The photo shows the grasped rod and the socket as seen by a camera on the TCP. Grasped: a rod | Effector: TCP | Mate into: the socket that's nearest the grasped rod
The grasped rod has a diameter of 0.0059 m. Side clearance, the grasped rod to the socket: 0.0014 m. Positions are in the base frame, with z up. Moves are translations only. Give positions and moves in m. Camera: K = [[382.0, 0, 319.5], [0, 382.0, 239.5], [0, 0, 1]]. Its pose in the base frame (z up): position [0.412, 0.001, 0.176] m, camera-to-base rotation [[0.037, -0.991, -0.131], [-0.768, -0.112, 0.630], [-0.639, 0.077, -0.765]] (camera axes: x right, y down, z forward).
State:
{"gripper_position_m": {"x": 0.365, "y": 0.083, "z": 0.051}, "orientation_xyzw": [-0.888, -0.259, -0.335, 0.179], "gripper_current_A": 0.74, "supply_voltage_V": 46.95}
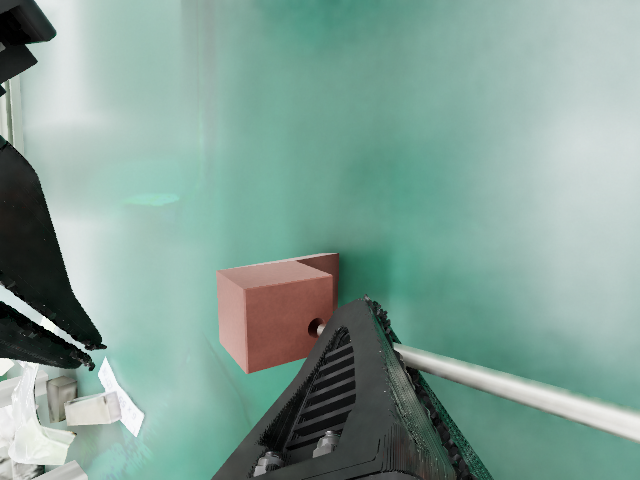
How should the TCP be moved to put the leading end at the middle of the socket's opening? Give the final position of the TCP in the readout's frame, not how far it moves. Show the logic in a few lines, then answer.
Now at {"x": 0.365, "y": 0.083, "z": 0.051}
Move by {"x": 0.001, "y": 0.002, "z": 0.001}
x: 0.365 + 0.001 = 0.366
y: 0.083 + 0.002 = 0.085
z: 0.051 + 0.001 = 0.052
Answer: {"x": 0.366, "y": 0.085, "z": 0.052}
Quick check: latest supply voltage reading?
46.95 V
